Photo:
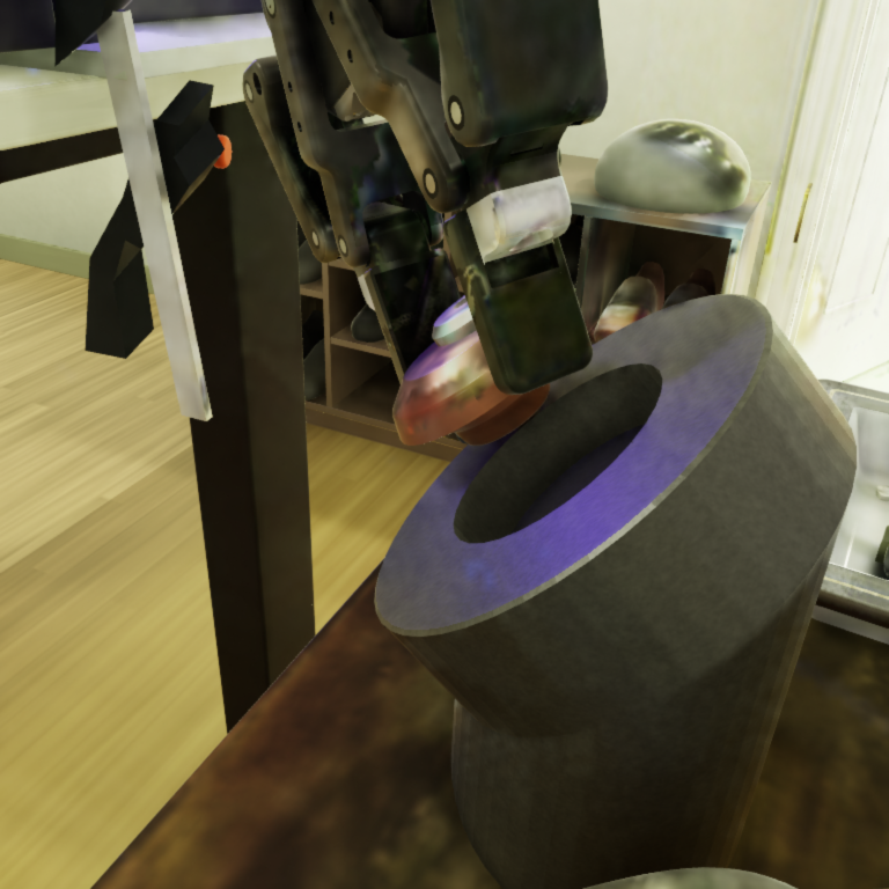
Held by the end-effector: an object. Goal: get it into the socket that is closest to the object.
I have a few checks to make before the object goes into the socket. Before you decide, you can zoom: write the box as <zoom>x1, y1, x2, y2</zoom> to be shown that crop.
<zoom>300, 240, 720, 660</zoom>
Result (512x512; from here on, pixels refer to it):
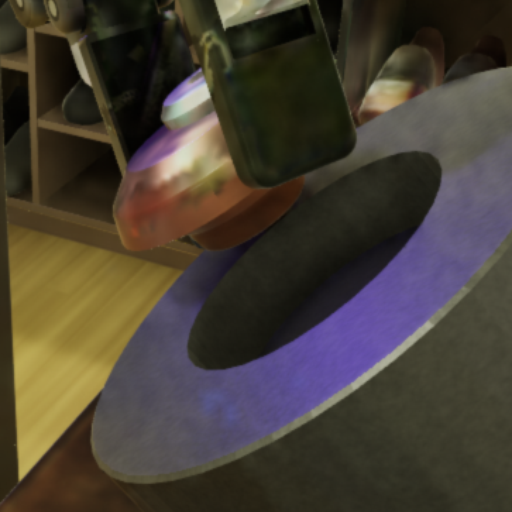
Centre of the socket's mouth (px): (308, 256)
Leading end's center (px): (256, 214)
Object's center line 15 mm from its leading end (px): (211, 154)
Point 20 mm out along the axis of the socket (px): (232, 166)
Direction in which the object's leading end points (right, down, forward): [0.58, 0.76, 0.29]
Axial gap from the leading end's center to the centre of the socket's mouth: 2.2 mm
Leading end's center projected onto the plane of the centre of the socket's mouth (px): (262, 222)
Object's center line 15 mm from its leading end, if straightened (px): (207, 157)
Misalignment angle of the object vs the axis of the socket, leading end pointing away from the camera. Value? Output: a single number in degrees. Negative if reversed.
2
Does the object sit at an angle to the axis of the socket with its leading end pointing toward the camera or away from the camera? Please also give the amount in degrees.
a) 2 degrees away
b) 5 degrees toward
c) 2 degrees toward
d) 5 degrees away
a
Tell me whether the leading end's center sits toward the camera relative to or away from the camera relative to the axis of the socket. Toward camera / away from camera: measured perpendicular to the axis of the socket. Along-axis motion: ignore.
Away
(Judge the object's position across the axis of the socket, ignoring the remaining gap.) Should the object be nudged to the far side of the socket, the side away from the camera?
No
